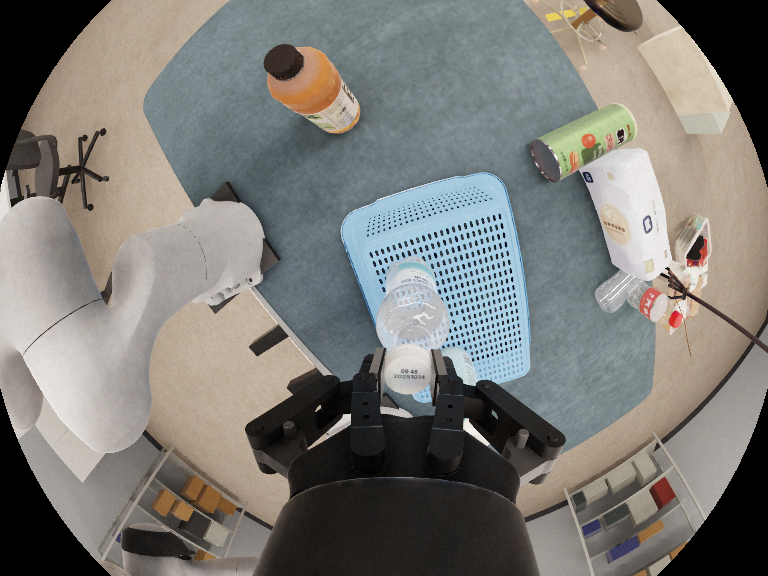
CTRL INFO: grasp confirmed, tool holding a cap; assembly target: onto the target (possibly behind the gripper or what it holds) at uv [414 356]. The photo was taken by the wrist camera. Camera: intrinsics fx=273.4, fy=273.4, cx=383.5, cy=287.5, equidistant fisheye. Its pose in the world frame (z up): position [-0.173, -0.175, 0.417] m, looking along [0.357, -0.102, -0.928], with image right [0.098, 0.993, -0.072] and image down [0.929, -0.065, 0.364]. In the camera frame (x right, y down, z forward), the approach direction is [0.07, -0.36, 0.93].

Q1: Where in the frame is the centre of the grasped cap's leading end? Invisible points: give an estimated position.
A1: (407, 363)
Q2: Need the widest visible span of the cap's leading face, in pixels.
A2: 47 px
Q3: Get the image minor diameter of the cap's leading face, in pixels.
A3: 38 px
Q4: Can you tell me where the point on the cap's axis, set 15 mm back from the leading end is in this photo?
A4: (407, 377)
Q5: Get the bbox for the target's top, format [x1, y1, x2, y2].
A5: [395, 340, 432, 370]
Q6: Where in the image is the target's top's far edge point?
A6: (414, 370)
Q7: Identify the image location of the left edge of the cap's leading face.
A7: (384, 364)
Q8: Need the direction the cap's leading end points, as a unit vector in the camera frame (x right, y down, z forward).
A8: [0.08, -0.32, 0.94]
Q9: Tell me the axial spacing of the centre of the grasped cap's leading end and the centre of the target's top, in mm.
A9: 8.7 mm
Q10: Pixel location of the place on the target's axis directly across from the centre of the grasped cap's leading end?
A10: (414, 364)
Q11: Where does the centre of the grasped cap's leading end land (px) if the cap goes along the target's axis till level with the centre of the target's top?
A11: (407, 356)
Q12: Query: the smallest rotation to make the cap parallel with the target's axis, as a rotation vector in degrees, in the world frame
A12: [0, 3, 0]
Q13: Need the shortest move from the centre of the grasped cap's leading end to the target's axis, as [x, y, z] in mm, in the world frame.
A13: [0.6, 4.2, 0.0]
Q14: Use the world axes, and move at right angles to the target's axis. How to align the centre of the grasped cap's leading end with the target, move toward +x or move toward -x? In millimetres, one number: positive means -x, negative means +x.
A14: -0.6
